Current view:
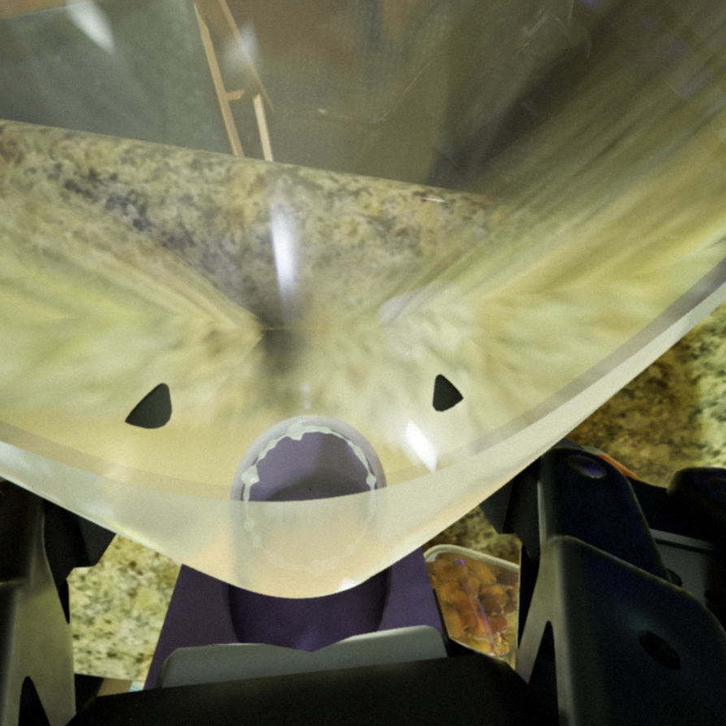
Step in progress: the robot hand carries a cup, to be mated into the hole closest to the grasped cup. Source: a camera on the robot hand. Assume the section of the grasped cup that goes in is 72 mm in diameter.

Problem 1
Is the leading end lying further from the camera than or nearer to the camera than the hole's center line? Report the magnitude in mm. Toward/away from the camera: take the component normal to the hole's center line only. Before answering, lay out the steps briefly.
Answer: Leading end at [310, 490], hole at [309, 547]
Gap along the axis ≈ 16.1 mm
Pushed straight in, it lands at [310, 506]
Its miss has a component of 40.5 px further from the camera
Scale that way ≈ 2.47 px/mm
Offset = 40.5 / 2.47 = 16.4 mm
=> Further, 16.4 mm

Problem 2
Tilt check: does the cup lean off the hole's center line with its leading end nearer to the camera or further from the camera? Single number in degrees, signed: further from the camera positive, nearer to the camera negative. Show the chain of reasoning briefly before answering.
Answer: If it were straight, the cup would be seen about 26° from end-on
It's seen about 19° from end-on
Its back end leans 26 - 19 = 7° nearer to the camera, so its leading end points further from the camera
=> 7

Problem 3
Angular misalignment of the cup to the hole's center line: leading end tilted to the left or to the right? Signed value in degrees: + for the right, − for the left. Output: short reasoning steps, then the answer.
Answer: Leading end at [310, 490]
50 mm back along its center line: [308, 435]
If it were straight, that would be at [309, 421]
The difference has a component of 1.4 px to the left
At about 2.82 px/mm, that's 1.4 / 2.82 = 0.5 mm
Its back end leans asin(0.5 / 50) = 1° that way, so its leading end points to the right
=> 1

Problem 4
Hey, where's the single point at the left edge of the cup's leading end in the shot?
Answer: [238, 495]

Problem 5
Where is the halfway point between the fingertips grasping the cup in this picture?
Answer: [306, 387]

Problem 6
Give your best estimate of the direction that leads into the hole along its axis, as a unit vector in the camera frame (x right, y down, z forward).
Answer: [-0.03, 0.84, 0.55]

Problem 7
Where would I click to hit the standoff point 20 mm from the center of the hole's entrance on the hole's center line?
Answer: [308, 528]
